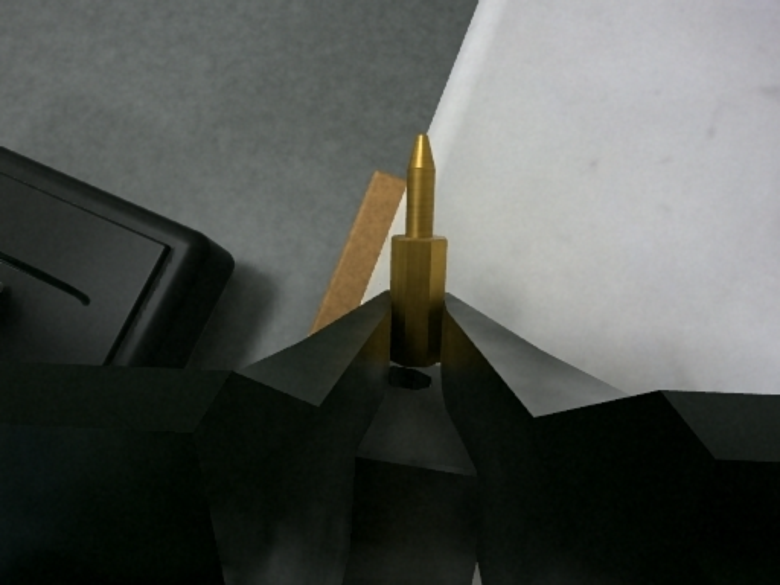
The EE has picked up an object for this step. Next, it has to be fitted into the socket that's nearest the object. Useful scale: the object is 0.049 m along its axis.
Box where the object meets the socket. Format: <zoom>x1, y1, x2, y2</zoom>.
<zoom>300, 200, 560, 460</zoom>
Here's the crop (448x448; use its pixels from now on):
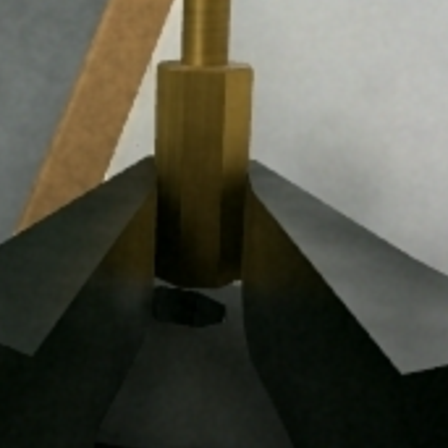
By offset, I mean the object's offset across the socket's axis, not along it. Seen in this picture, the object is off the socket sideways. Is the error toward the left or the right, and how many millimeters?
Toward the right, 1.6 mm
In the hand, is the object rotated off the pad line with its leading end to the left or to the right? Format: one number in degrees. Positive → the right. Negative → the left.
0
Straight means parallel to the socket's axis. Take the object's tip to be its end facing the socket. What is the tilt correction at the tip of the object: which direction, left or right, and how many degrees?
Left, 7°
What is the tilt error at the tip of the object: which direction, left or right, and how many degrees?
Right, 7°
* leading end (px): (197, 272)
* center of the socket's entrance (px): (179, 305)
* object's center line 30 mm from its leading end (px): (205, 48)
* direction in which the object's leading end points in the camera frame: [-0.02, 0.97, 0.23]
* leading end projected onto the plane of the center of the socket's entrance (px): (191, 308)
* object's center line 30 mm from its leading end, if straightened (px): (236, 50)
